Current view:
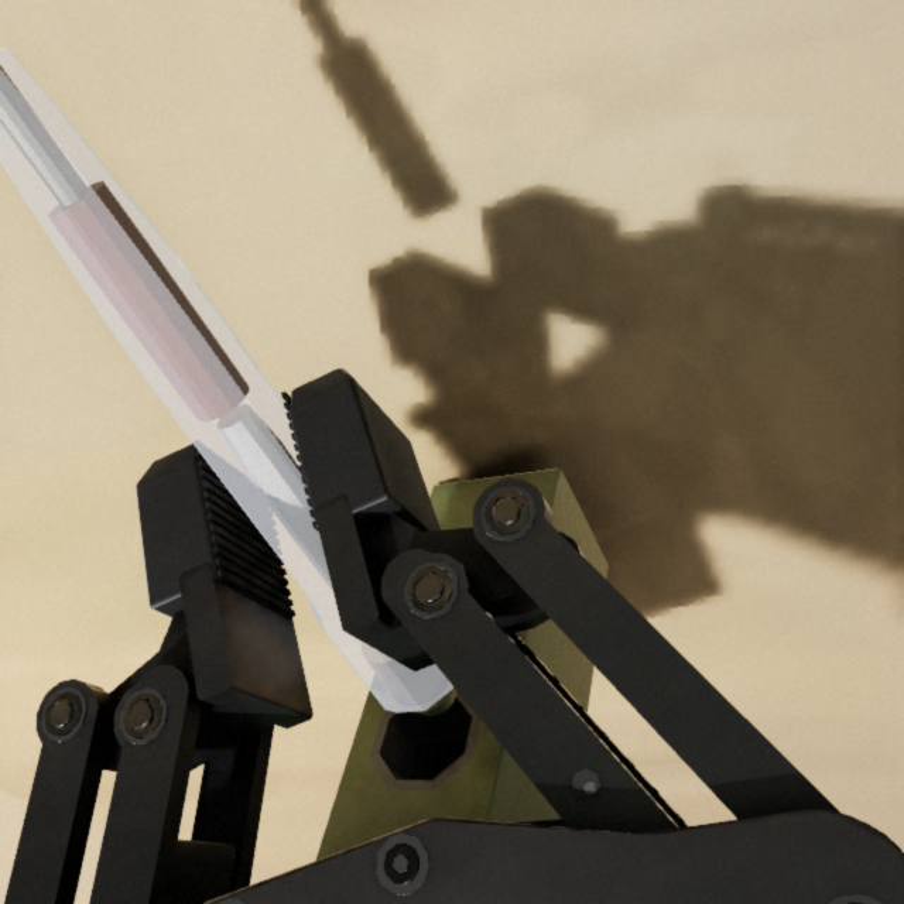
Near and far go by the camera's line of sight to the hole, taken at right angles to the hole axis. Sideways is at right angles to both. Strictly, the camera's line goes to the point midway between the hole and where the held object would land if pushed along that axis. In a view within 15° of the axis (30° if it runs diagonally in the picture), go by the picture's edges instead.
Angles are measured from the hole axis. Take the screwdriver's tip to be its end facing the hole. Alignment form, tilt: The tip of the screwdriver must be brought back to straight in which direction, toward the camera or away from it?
The tip must be brought back 6° away from the camera.

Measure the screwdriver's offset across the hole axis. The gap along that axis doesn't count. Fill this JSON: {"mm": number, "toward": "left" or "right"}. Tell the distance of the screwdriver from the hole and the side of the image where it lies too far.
{"mm": 5, "toward": "right"}

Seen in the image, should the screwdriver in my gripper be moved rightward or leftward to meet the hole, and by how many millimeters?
Leftward, 5 mm

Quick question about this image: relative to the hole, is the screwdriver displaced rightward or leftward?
It's displaced rightward.

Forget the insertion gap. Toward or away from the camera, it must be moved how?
Away from the camera
